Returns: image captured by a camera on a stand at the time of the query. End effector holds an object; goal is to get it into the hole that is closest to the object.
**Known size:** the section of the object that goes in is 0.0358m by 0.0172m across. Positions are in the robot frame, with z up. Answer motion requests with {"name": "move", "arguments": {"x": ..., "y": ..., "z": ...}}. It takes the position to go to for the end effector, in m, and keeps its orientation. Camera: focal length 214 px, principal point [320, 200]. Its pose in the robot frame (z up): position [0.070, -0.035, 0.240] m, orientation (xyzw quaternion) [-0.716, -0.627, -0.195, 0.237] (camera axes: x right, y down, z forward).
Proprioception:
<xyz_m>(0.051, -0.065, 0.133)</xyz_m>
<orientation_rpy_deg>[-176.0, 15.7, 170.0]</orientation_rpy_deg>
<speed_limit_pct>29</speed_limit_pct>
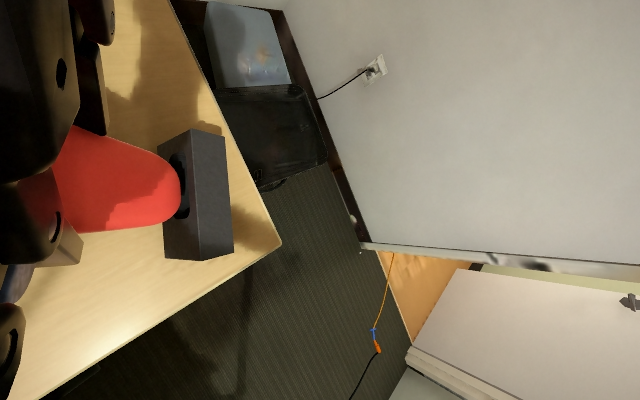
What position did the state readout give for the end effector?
(0.051, -0.065, 0.133)
